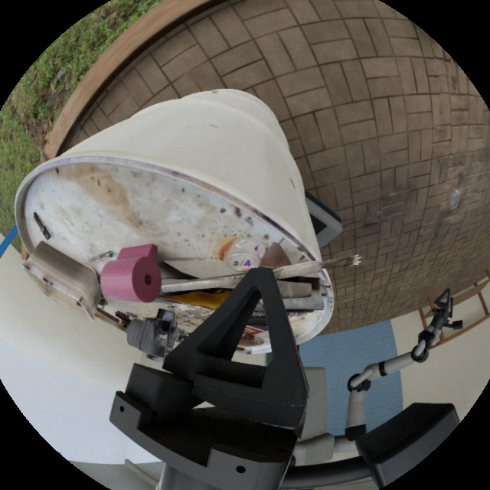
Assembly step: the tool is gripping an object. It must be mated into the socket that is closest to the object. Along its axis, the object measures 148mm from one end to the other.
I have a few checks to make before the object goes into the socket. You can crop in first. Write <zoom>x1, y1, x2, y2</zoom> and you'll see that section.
<zoom>110, 240, 210, 340</zoom>
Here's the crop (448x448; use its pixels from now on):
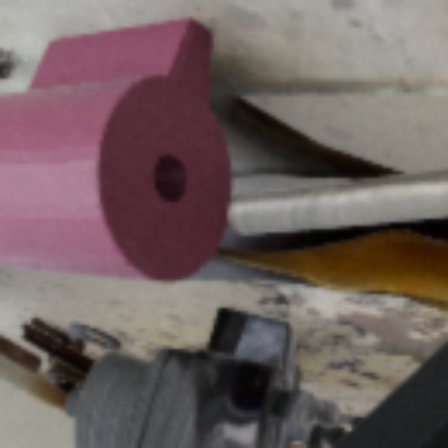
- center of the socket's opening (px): (170, 178)
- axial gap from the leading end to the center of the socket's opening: 19.5 mm
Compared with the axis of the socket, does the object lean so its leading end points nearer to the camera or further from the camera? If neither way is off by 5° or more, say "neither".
neither
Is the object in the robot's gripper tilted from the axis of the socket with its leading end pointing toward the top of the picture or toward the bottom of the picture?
down
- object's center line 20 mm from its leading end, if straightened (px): (328, 213)
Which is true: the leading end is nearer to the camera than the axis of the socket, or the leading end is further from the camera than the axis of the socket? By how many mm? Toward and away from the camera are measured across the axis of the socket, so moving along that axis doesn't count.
nearer, 3.3 mm
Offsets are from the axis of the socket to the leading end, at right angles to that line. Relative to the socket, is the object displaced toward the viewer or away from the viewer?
Toward the viewer
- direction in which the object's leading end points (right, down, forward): [-0.96, 0.17, 0.24]
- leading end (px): (237, 214)
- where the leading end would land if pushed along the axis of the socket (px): (160, 214)
